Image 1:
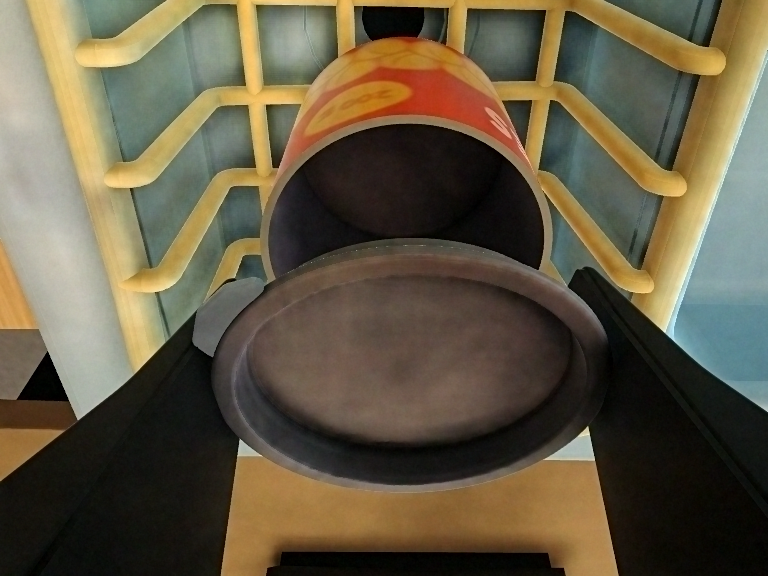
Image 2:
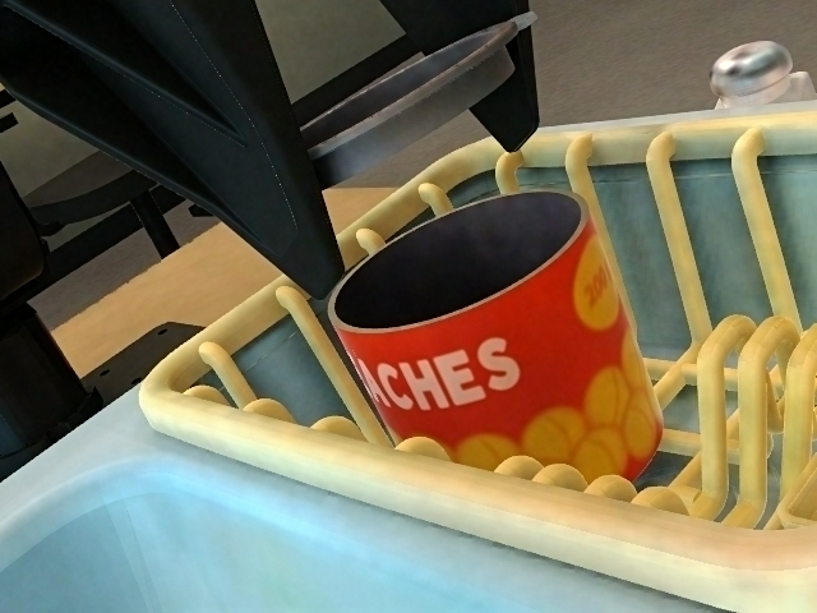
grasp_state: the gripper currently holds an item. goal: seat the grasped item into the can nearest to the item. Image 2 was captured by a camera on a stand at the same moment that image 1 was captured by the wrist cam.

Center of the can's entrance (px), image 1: (405, 253)
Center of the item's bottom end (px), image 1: (408, 360)
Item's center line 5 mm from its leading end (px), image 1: (409, 383)
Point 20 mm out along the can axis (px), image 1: (408, 311)
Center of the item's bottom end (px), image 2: (393, 133)
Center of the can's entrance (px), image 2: (455, 257)
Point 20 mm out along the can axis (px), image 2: (420, 177)
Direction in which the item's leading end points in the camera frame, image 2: [0.48, 0.83, 0.27]
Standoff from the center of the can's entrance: 30.5 mm
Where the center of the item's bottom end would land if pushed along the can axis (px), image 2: (447, 256)
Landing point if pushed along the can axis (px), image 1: (404, 264)
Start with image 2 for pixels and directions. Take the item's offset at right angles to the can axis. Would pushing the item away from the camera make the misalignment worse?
Yes
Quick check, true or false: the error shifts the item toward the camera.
False
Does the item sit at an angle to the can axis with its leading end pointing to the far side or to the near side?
Near side
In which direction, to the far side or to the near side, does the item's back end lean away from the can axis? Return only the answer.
Far side
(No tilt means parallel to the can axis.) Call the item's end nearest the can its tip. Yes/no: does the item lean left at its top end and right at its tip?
yes
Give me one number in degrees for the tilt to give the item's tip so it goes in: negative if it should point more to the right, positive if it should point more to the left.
+5°
